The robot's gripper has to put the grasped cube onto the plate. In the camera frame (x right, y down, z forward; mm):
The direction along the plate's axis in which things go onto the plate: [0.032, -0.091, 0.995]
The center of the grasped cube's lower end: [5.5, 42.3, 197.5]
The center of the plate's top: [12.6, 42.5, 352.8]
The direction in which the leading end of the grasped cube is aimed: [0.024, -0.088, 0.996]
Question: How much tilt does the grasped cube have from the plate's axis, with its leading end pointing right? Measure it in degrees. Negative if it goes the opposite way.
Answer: -0.5
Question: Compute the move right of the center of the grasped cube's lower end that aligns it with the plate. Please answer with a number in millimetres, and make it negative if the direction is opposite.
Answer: 2.1
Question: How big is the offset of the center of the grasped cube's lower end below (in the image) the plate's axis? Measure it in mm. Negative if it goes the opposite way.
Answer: -14.3
